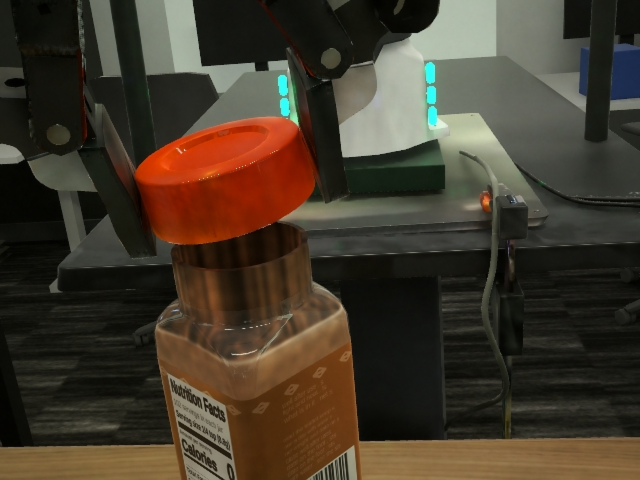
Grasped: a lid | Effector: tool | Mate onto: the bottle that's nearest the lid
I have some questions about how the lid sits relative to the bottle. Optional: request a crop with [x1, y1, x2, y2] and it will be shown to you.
[70, 70, 370, 370]
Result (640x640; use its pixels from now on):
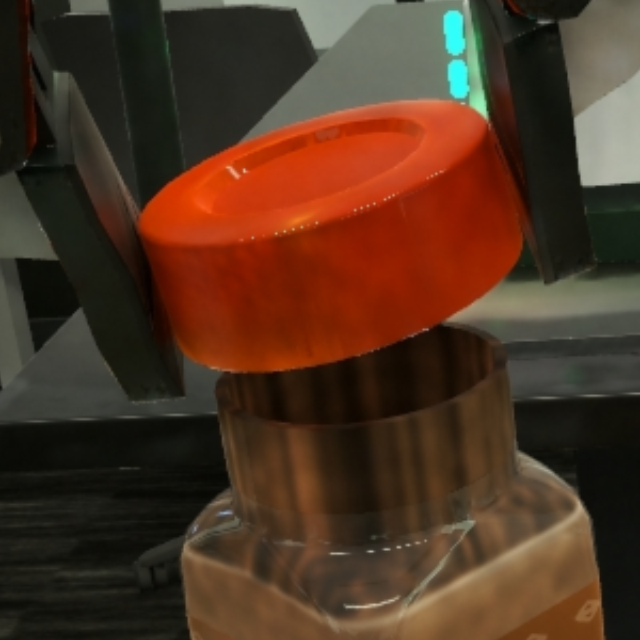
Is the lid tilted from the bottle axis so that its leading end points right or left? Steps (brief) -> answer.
Leading end at (351, 285)
10 mm back along its center line: (326, 211)
If it were straight, that would be at (340, 207)
The difference has a component of 14.3 px left
At about 8.29 px/mm, that's 14.3 / 8.29 = 1.7 mm
Its tail end leans asin(1.7 / 10) = 10° that way, so its leading end points right
Answer: right
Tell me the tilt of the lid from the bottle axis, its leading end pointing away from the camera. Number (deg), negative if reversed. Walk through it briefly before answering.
Leading end at (351, 285)
10 mm back along its center line: (326, 211)
If it were straight, that would be at (340, 207)
The difference has a component of 1.3 px closer to the camera
At about 2.12 px/mm, that's 1.3 / 2.12 = 0.6 mm
Its tail end leans asin(0.6 / 10) = 3° that way, so its leading end points farther from the camera
Answer: 3
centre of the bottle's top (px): (362, 368)
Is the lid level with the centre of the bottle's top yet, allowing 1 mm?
no
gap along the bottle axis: 11.2 mm
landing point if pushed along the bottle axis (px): (362, 368)
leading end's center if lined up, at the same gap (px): (350, 284)
